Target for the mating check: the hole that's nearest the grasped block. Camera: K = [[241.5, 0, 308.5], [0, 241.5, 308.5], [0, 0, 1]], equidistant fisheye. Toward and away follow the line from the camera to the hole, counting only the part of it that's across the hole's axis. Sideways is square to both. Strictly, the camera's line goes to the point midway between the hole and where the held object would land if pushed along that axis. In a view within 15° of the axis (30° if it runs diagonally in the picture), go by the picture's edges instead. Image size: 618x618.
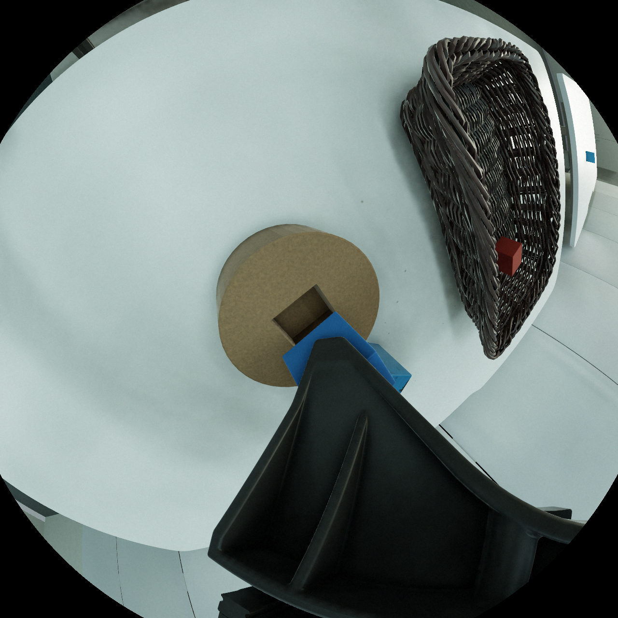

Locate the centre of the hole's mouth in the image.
[308, 321]
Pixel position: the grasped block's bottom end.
[324, 350]
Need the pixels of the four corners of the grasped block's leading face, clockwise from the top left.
[281, 356], [335, 310], [360, 344], [315, 382]
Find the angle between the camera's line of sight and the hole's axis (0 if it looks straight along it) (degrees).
36°
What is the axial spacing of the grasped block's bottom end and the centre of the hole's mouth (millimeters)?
26.5 mm
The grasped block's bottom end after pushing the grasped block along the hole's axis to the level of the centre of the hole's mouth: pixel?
[303, 323]
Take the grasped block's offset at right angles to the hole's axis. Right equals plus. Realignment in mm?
2.6 mm
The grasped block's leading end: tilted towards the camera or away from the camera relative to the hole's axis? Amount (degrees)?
towards, 5°
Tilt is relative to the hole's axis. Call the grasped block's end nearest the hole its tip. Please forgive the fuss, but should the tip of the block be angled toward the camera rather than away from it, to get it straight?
No
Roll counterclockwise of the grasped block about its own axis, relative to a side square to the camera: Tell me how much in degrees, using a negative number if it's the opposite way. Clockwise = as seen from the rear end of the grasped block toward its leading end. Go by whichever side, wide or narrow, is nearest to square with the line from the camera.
5
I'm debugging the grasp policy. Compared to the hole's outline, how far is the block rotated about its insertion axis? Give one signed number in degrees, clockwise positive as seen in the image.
-2°
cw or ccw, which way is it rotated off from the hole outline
ccw
